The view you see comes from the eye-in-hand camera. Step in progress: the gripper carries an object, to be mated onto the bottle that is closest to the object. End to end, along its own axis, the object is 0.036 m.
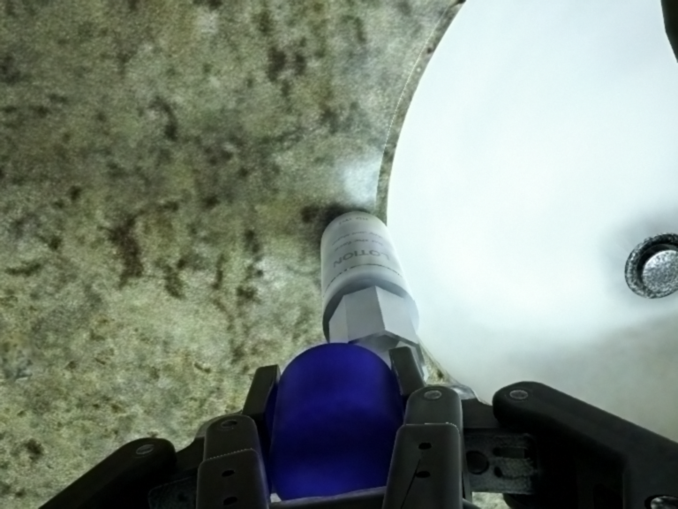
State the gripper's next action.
Shift the object 14 mm right. Then guide it straight on.
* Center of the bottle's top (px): [380, 374]
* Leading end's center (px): [337, 396]
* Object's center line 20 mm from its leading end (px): [338, 439]
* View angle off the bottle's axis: 33°
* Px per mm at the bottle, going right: 3.2
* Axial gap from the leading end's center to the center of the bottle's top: 8 mm
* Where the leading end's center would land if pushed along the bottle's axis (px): [336, 381]
